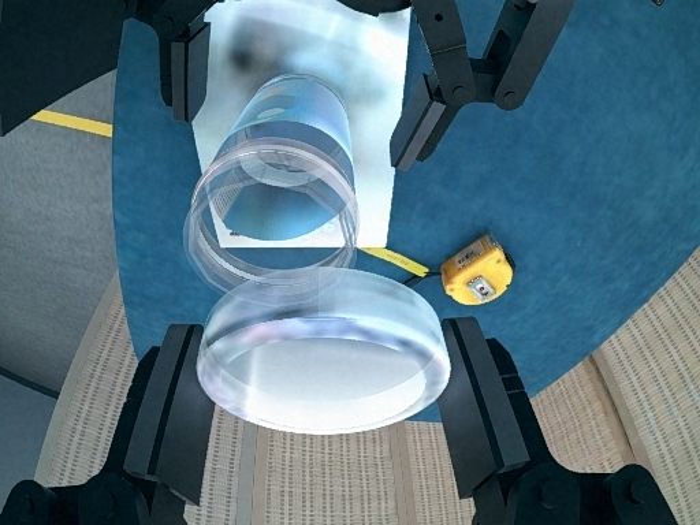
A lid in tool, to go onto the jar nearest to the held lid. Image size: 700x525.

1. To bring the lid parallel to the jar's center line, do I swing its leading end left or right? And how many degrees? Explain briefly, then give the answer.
Leading end at (322, 353)
10 mm back along its center line: (323, 391)
If it were straight, that would be at (322, 391)
The difference has a component of 0.3 px right
At about 4.57 px/mm, that's 0.3 / 4.57 = 0.1 mm
Its rear end leans asin(0.1 / 10) = 1° that way, so its leading end points left
Answer: right, 1°
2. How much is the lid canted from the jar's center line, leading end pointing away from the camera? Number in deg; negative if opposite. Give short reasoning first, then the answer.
Leading end at (322, 353)
10 mm back along its center line: (323, 391)
If it were straight, that would be at (322, 391)
The difference has a component of 0.2 px toward the camera
At about 2.0 px/mm, that's 0.2 / 2.0 = 0.1 mm
Its rear end leans asin(0.1 / 10) = 1° that way, so its leading end points away from the camera
Answer: 1
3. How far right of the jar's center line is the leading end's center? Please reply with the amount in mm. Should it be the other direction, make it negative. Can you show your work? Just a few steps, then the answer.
Leading end at (322, 353), jar at (268, 254)
Gap along the axis ≈ 31.3 mm
Pushed straight on, it lands at (324, 261)
Its miss has a component of 56.2 px right
Scale that way ≈ 3.41 px/mm
Offset = 56.2 / 3.41 = 16.5 mm
Answer: 16.5
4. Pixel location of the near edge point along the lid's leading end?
(342, 267)
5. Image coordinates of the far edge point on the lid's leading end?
(311, 401)
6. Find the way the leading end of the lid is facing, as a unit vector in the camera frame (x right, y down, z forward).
[-0.05, -0.68, 0.73]
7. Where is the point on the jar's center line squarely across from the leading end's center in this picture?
(252, 345)
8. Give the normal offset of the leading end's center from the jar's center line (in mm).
16.5 mm
